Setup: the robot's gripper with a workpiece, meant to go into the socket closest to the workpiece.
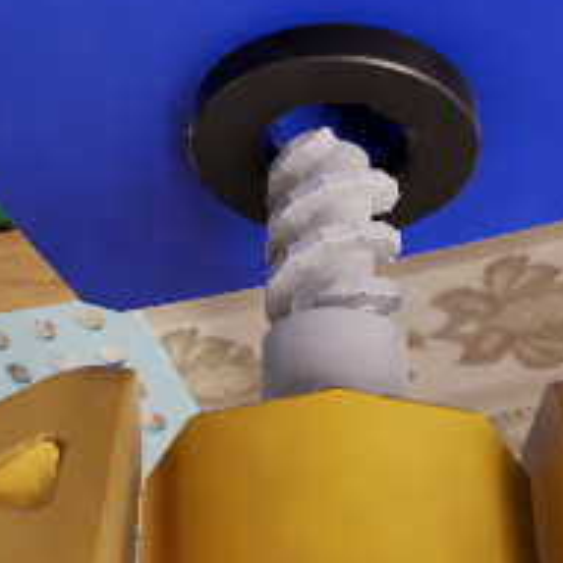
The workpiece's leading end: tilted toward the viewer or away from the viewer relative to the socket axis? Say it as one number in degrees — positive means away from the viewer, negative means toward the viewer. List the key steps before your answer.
If it were straight, the workpiece would be seen about 51° from end-on
It's seen about 51° from end-on
Its rear end leans 51 - 51 = 0°
Answer: 0
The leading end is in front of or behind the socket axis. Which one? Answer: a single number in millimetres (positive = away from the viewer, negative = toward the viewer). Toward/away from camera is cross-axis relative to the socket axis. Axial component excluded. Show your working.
Leading end at (331, 160), socket at (335, 156)
Gap along the axis ≈ 2.7 mm
Pushed straight in, it lands at (331, 135)
Its miss has a component of 20.8 px toward the viewer
Scale that way ≈ 7.72 px/mm
Offset = 20.8 / 7.72 = 2.7 mm
Answer: -2.7
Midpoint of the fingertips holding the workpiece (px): (332, 411)
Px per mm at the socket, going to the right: 12.2
